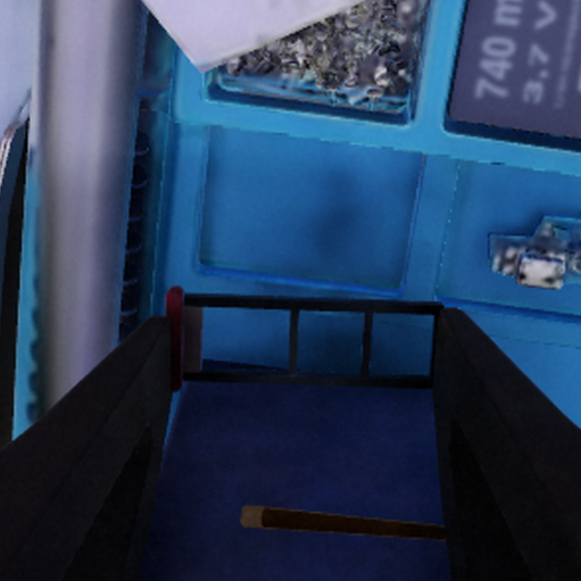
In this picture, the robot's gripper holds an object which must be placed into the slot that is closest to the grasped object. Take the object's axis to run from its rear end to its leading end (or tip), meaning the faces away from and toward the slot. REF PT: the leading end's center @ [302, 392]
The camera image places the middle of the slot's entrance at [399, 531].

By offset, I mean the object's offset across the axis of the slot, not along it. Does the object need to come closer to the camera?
Yes.

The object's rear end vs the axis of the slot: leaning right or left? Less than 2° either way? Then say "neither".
Left

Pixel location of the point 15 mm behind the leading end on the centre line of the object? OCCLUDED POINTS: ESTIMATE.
[306, 301]

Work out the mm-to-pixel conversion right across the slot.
6.7

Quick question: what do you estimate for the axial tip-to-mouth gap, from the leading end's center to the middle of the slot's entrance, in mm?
17.6 mm

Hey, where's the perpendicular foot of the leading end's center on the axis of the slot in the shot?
[419, 431]

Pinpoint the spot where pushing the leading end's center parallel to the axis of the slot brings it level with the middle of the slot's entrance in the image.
[287, 490]
